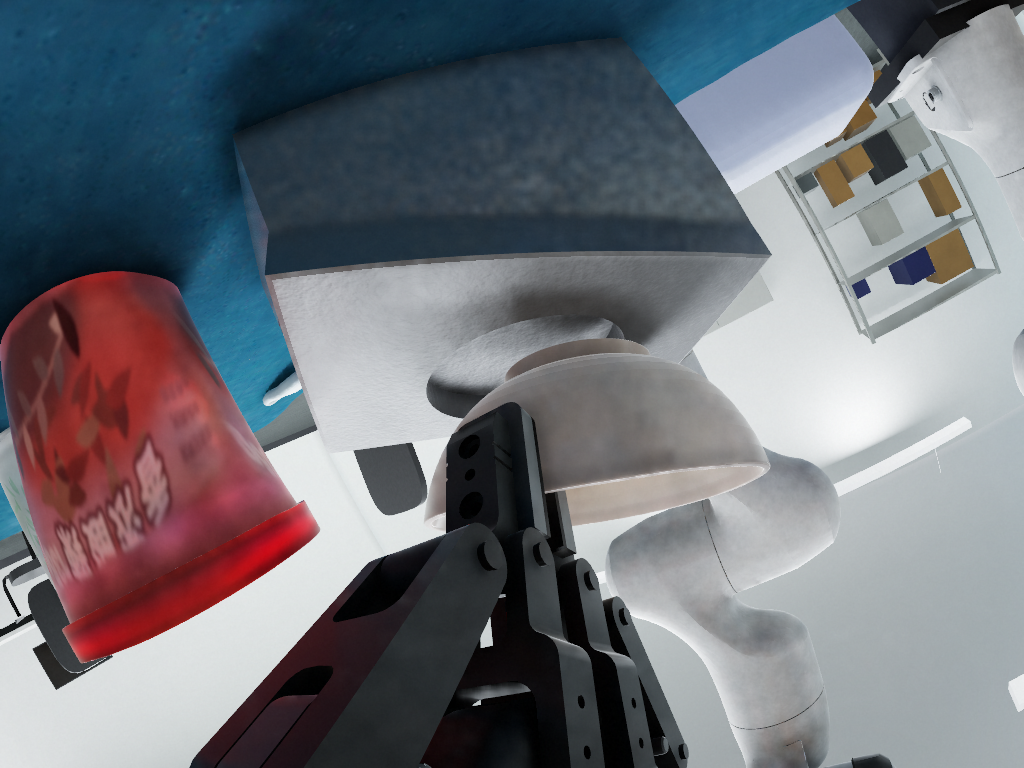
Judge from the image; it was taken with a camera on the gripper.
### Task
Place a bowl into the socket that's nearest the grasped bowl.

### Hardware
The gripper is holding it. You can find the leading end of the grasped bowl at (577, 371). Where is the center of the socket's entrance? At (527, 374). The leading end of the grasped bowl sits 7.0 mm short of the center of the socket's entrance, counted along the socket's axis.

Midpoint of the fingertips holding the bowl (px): (505, 453)
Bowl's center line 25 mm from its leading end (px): (588, 434)
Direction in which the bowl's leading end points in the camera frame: [-0.11, -0.92, 0.37]
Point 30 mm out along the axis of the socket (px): (548, 444)
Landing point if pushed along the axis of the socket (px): (572, 356)
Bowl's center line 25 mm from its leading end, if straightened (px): (598, 431)

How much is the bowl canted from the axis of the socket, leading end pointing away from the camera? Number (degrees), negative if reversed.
-3

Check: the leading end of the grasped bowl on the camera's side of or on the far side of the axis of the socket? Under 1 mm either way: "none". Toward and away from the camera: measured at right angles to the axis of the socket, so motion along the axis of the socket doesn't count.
Camera's side

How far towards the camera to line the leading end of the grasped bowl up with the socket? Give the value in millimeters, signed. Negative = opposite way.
-3

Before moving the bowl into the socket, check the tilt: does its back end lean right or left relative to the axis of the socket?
Left

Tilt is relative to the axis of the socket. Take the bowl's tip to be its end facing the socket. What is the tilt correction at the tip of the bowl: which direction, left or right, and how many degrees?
Left, 9°
